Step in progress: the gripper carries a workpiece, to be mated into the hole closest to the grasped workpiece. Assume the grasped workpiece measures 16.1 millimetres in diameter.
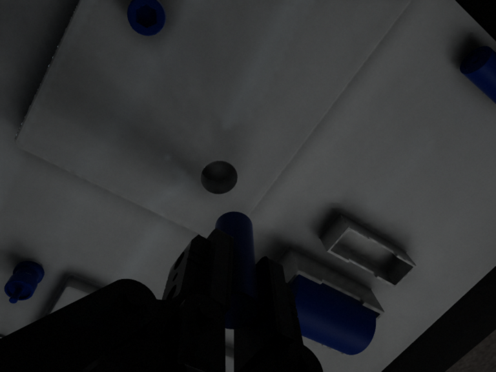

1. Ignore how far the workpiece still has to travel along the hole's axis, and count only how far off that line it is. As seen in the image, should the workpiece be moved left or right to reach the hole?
Left

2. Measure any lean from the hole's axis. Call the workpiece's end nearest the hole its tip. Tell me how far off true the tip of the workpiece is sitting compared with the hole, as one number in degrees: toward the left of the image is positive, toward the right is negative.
-6°

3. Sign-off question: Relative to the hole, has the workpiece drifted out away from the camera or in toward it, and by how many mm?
Out away from the camera, 14 mm

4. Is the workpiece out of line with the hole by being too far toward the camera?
No

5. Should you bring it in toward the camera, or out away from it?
In toward the camera
